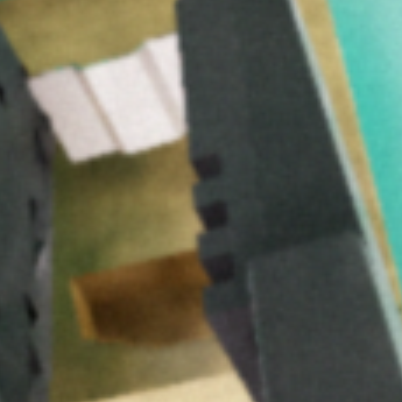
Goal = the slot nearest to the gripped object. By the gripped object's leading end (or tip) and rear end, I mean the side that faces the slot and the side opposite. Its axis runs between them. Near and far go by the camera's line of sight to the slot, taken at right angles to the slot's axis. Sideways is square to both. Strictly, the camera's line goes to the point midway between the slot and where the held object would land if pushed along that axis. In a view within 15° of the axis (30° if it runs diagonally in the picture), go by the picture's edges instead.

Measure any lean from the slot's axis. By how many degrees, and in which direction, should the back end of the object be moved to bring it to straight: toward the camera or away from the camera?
14°, toward the camera
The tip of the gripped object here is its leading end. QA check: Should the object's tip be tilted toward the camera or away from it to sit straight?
The tip should be tilted 14° away from the camera.
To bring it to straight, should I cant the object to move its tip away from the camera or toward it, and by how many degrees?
Tip away from the camera, 14°
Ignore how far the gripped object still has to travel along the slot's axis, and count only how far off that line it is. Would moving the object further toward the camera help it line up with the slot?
Yes
